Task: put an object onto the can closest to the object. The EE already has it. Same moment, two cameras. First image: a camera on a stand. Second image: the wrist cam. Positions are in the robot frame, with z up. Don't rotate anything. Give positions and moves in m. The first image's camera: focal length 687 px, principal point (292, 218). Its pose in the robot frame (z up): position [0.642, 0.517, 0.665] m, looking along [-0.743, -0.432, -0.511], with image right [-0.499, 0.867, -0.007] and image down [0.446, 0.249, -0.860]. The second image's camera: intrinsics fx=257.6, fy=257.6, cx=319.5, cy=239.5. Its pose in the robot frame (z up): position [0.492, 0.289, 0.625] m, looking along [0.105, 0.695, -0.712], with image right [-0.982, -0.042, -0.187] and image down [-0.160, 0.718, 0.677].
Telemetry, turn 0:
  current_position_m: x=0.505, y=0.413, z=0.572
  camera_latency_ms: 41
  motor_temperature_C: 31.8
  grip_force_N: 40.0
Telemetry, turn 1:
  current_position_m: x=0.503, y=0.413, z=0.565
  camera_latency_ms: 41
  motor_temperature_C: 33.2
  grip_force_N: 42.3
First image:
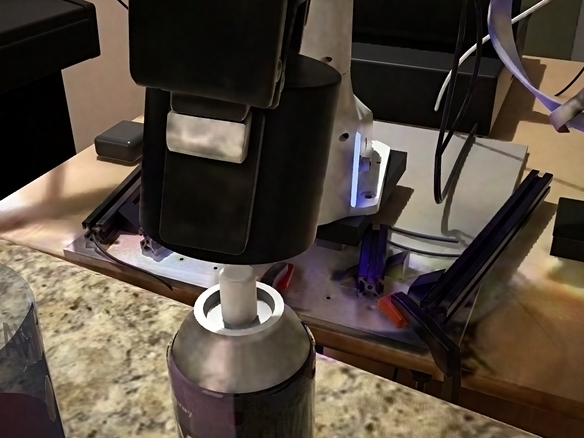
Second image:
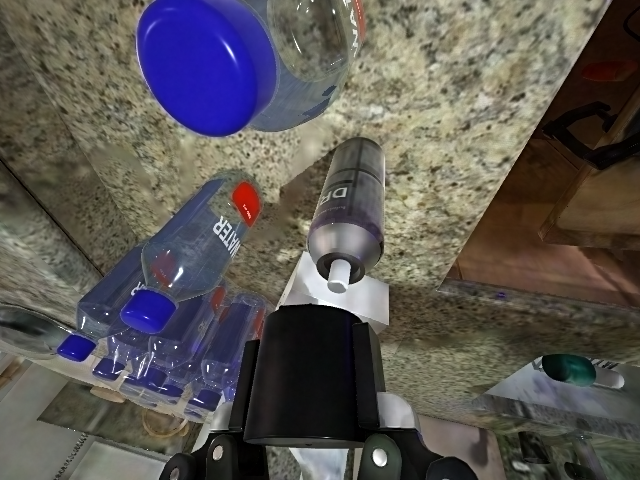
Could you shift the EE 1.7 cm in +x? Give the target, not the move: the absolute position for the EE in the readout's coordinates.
x=0.520, y=0.413, z=0.565

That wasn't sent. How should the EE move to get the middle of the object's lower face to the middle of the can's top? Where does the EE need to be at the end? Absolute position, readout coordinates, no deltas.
x=0.495, y=0.409, z=0.541

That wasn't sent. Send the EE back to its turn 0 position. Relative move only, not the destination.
x=0.002, y=0.000, z=0.007
